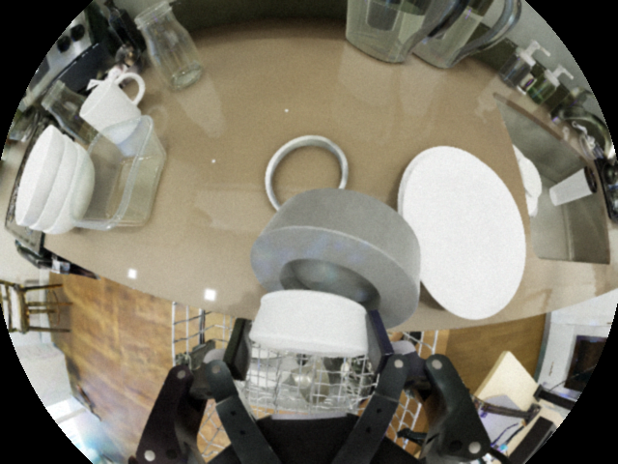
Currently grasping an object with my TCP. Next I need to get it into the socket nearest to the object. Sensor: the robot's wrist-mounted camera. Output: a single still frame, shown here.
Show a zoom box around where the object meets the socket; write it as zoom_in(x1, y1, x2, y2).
zoom_in(210, 170, 430, 390)
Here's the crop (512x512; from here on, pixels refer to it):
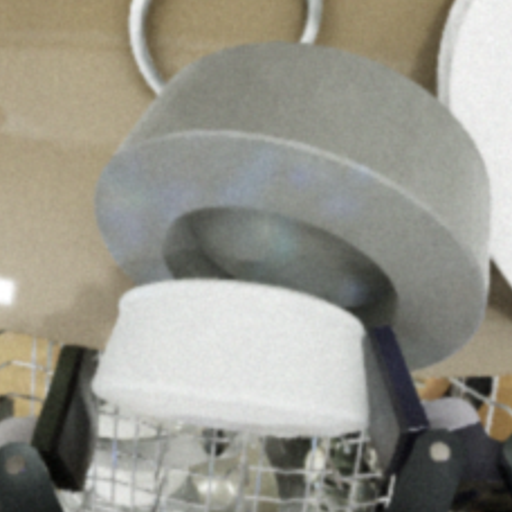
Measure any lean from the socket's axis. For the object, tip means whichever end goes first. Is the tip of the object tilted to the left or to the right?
The tip is tilted to the left.
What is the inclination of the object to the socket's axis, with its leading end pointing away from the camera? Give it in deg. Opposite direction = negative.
-7
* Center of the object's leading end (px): (241, 321)
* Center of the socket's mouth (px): (275, 290)
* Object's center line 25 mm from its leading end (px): (229, 407)
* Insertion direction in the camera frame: [0.35, -0.66, 0.66]
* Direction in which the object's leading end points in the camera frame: [0.13, -0.79, 0.59]
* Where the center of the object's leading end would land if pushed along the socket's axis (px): (257, 283)
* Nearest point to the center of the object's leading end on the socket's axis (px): (261, 328)
